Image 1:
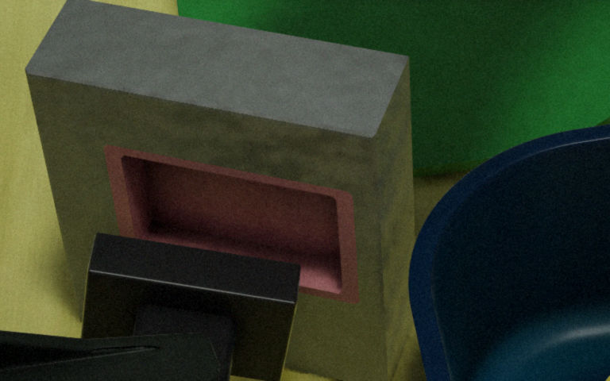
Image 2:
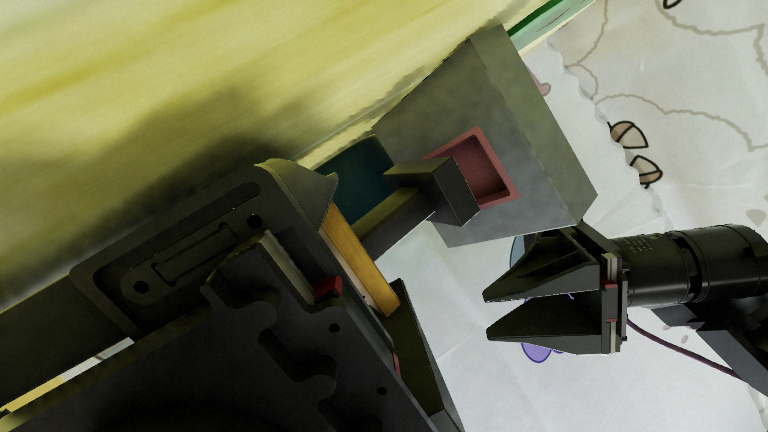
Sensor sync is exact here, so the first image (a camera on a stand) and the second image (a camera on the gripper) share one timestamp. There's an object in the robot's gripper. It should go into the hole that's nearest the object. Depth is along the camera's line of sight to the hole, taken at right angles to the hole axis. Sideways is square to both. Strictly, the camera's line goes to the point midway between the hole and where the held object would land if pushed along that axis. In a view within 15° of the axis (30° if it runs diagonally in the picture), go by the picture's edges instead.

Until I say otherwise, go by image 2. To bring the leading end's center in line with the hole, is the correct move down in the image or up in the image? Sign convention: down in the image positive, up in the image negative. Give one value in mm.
5.2

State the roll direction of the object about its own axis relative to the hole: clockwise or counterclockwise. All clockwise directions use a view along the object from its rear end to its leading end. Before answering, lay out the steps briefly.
Across its leading end, its midline runs from [423, 158] to [449, 206]
Matched to the hole, that would run from [420, 159] to [452, 206]
So it's rolled about 11° clockwise
Answer: Clockwise

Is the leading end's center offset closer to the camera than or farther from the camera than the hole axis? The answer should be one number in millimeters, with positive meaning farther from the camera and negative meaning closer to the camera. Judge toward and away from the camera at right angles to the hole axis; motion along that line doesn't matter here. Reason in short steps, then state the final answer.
Image 2: leading end at [436, 183], hole at [454, 181]
Image 1: leading end at [192, 287], hole at [232, 225]
Let g be the gap along the axis, d the offset away from image 2's camera, and s the offset downward in image 2
s ≈ -5.2 mm
In image 2 it looks 7.6 mm out along the axis: 0.71 g + 0.7 d + 0.01 s = 7.6
In image 1 it looks 17.9 mm out along the axis: 0.78 g - 0.34 d - 0.52 s = 17.9
Solving: g = 16.8 mm, d = -6.1 mm
Answer: -6.1

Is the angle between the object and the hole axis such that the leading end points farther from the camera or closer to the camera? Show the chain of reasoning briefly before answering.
If it were straight, the object would be seen about 48° from end-on
It's seen about 62° from end-on
Its rear end leans 62 - 48 = 14° farther from the camera, so its leading end points closer to the camera
Answer: Closer
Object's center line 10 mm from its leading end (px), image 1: [187, 317]
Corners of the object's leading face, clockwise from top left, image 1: [95, 229], [302, 261], [285, 343], [87, 312]
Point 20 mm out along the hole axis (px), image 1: [204, 284]
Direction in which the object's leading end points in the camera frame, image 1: [0.08, -0.69, 0.72]
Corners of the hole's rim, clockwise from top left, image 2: [409, 170], [474, 133], [511, 195], [439, 217]
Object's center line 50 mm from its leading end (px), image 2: [362, 243]
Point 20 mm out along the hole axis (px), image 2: [433, 199]
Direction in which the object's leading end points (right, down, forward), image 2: [0.75, -0.59, 0.30]
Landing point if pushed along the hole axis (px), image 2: [455, 168]
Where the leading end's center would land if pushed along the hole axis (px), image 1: [216, 238]
